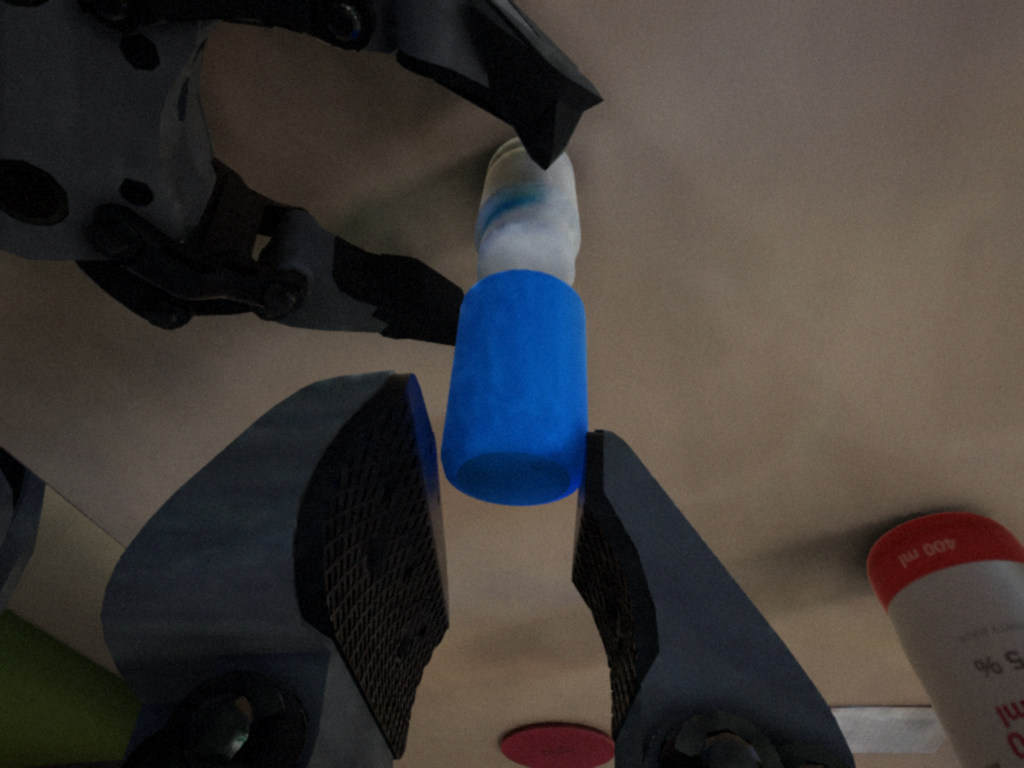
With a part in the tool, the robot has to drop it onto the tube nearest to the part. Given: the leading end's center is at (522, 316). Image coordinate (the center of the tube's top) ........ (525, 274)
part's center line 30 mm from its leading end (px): (515, 447)
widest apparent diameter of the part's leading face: 125 px
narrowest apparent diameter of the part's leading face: 87 px
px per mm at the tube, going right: 4.5
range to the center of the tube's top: 12.7 cm
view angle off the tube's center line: 28 deg
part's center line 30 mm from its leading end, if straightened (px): (517, 419)
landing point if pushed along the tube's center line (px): (524, 275)
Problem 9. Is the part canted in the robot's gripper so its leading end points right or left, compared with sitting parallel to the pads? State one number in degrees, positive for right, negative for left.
1
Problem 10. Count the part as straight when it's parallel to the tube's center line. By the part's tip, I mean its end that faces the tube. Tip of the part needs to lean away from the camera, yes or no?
Yes
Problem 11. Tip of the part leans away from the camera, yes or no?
No
